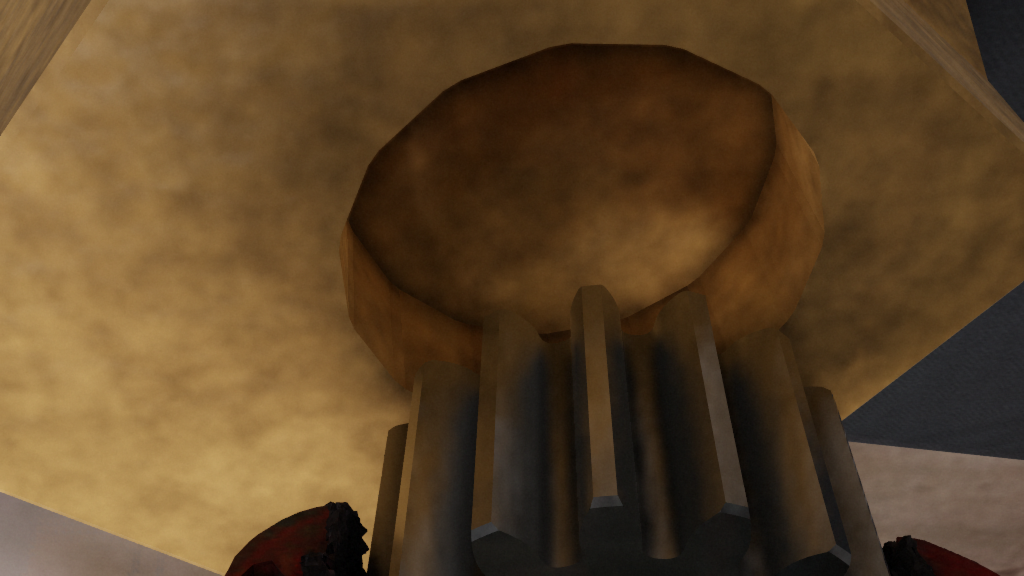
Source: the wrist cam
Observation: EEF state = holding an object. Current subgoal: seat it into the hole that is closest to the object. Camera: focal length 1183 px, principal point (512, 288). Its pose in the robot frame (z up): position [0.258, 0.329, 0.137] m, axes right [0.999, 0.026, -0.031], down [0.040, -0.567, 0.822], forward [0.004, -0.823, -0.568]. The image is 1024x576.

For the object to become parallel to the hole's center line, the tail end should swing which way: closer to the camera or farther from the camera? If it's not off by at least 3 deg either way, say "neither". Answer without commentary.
farther
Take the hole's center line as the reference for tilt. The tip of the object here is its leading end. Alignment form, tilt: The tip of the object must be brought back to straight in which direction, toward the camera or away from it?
The tip must be brought back 5.9° toward the camera.
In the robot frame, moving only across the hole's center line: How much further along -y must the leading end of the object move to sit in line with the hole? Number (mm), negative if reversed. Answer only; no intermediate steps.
-17
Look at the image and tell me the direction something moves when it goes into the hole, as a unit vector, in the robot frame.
[-0.14, -0.28, -0.95]
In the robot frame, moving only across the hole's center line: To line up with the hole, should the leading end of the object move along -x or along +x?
-x
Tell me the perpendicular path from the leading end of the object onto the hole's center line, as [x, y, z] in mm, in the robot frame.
[-2.4, 17.1, -4.6]
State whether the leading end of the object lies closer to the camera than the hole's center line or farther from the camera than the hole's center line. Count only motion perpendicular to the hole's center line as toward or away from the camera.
farther
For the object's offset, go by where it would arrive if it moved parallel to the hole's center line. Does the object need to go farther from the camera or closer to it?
Closer to the camera, by 18 mm.
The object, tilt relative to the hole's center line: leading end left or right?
right
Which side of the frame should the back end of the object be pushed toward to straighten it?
Right
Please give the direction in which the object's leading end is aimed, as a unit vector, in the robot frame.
[0.00, -0.35, -0.94]
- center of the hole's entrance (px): (585, 261)
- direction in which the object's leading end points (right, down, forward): [0.02, -0.58, 0.82]
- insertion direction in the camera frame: [-0.12, -0.63, 0.77]
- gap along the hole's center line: 9 mm
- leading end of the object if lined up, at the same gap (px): (602, 325)
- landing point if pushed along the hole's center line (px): (596, 401)
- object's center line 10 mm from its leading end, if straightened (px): (633, 551)
